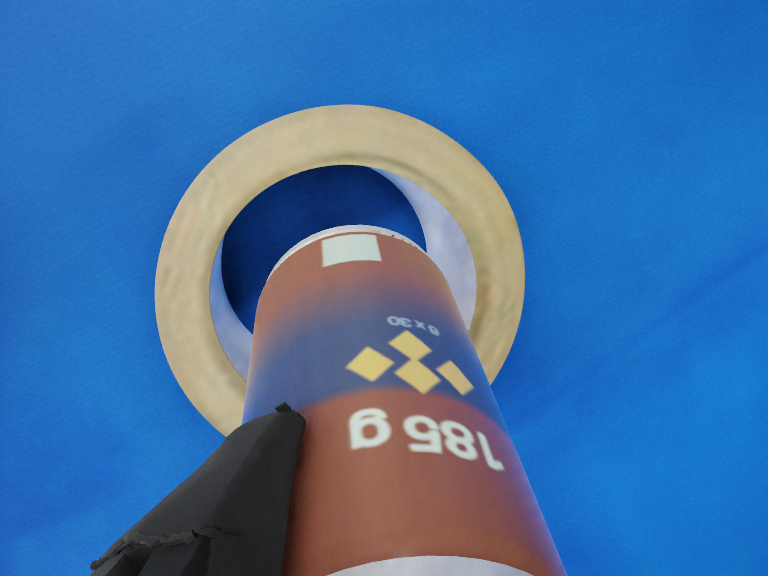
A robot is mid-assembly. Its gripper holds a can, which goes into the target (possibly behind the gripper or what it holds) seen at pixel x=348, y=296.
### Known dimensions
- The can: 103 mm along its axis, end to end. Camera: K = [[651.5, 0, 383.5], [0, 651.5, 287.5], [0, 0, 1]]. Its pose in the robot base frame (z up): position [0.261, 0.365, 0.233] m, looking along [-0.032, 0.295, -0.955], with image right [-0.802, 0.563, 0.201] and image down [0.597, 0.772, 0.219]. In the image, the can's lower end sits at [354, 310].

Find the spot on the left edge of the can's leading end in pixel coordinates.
[260, 311]

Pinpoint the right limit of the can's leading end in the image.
[446, 310]

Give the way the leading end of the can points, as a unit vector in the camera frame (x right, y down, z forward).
[-0.11, -0.48, 0.87]

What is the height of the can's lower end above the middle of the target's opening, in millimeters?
11.9

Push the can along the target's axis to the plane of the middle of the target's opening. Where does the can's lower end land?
[348, 300]

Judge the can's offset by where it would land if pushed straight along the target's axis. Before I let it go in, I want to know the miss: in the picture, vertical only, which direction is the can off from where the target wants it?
Down

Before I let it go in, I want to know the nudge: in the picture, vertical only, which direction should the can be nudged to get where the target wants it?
Up

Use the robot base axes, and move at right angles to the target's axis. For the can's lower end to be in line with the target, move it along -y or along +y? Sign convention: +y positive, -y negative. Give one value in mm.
-0.9

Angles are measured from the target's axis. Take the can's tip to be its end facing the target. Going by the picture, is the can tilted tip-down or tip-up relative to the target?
tip-up

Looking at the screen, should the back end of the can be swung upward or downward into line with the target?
upward

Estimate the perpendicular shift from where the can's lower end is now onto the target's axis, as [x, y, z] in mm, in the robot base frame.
[-0.8, -0.9, 0.0]

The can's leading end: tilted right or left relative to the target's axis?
Right

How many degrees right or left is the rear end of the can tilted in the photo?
5° left.

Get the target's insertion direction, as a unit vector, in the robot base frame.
[0.00, 0.00, -1.00]

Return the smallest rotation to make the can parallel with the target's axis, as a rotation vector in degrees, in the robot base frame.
[10, -13, 0]
